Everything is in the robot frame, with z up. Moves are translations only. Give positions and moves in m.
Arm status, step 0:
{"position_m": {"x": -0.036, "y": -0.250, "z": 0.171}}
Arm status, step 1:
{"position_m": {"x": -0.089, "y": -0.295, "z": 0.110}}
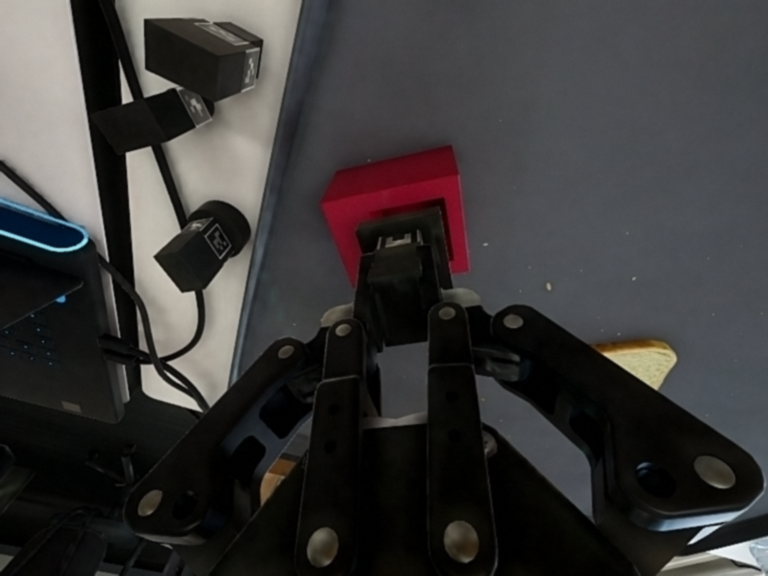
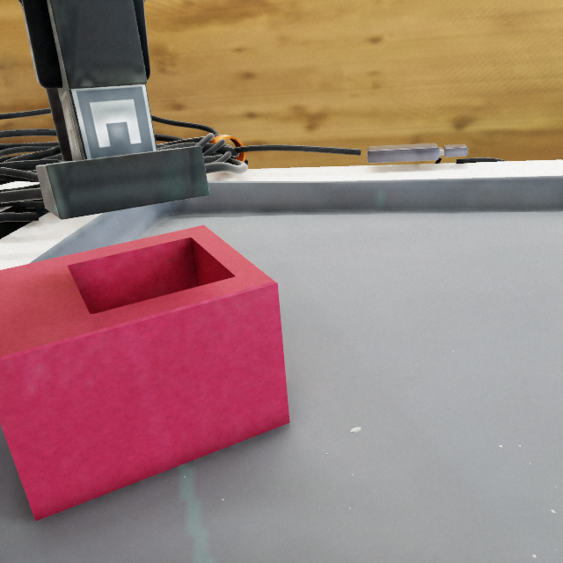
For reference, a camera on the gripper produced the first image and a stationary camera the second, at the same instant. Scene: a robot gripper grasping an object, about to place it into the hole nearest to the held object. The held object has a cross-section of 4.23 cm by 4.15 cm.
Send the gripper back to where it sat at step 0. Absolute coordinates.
{"x": -0.036, "y": -0.250, "z": 0.171}

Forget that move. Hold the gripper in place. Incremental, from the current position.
{"x": 0.000, "y": 0.000, "z": 0.000}
